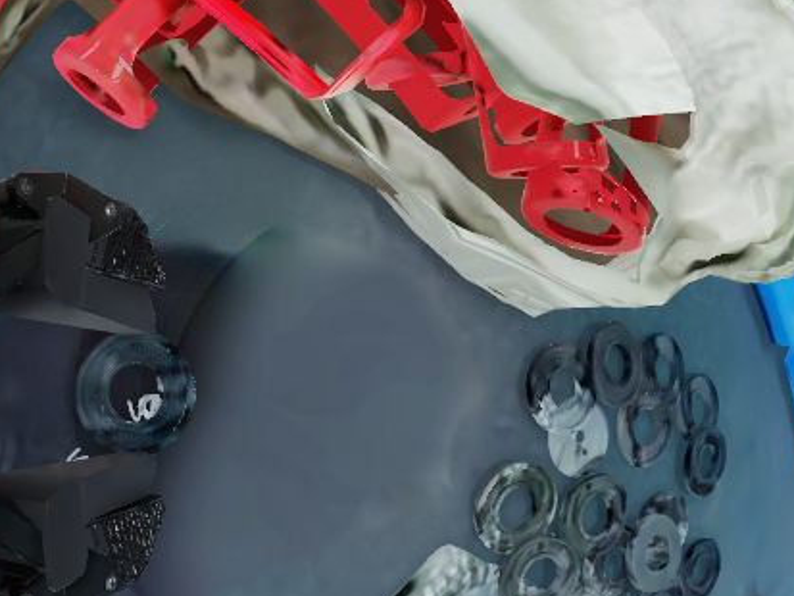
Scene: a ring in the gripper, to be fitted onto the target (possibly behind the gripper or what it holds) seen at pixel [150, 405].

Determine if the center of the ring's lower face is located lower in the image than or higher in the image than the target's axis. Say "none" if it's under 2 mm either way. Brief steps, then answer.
Leading end at (136, 393), target at (150, 405)
Gap along the axis ≈ 3.4 mm
Pushed straight on, it lands at (137, 393)
Its miss has a component of 12.2 px up in the image
Scale that way ≈ 2.54 px/mm
Offset = 12.2 / 2.54 = 4.8 mm
So: Higher

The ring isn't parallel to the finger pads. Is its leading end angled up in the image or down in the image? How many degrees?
Can't tell exactly from this view: somewhere between 23 degrees up and 6 degrees down. A closer look or another angle would help.
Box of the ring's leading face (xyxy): [80, 332, 195, 453]
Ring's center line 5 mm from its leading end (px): (133, 392)
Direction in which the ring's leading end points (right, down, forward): [-0.13, 0.02, 0.99]
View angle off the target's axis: 7 degrees
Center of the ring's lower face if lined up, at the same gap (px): (149, 405)
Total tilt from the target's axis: 4 degrees
